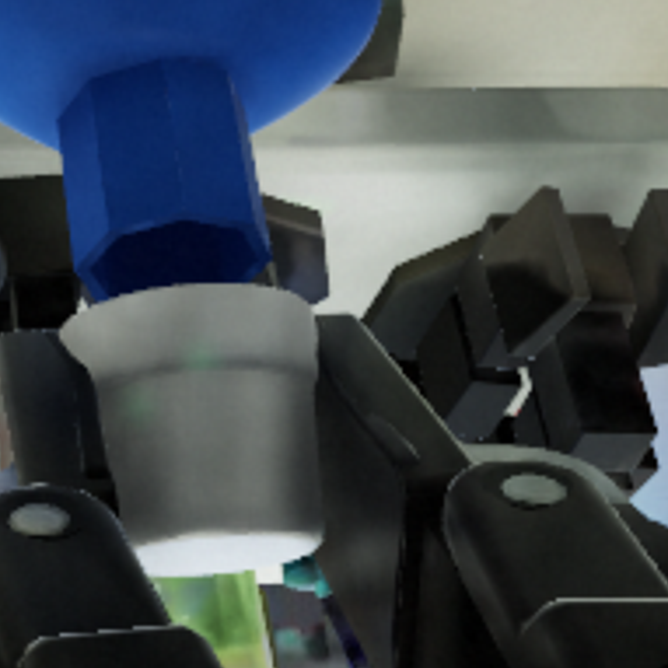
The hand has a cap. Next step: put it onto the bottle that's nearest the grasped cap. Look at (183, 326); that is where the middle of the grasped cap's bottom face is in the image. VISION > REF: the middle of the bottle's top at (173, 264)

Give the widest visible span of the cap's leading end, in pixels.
258 px

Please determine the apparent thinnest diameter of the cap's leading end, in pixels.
80 px

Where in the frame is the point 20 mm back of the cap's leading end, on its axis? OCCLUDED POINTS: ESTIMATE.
(206, 525)

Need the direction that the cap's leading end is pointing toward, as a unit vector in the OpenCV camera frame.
[-0.05, -0.93, 0.37]

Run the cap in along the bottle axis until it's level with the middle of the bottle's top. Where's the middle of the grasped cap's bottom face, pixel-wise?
(174, 263)

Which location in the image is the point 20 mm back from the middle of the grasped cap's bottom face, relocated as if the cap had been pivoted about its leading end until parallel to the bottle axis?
(212, 514)

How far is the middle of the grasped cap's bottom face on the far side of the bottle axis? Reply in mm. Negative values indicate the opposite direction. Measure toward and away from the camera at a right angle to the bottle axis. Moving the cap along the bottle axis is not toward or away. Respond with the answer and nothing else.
-0.1

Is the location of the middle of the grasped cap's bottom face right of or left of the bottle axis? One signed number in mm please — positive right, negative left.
0.1

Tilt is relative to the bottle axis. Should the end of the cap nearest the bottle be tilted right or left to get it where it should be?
left

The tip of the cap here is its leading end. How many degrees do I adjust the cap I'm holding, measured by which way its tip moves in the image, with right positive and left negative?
-2°

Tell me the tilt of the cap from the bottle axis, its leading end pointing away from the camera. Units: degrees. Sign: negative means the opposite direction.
-9

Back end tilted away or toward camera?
away
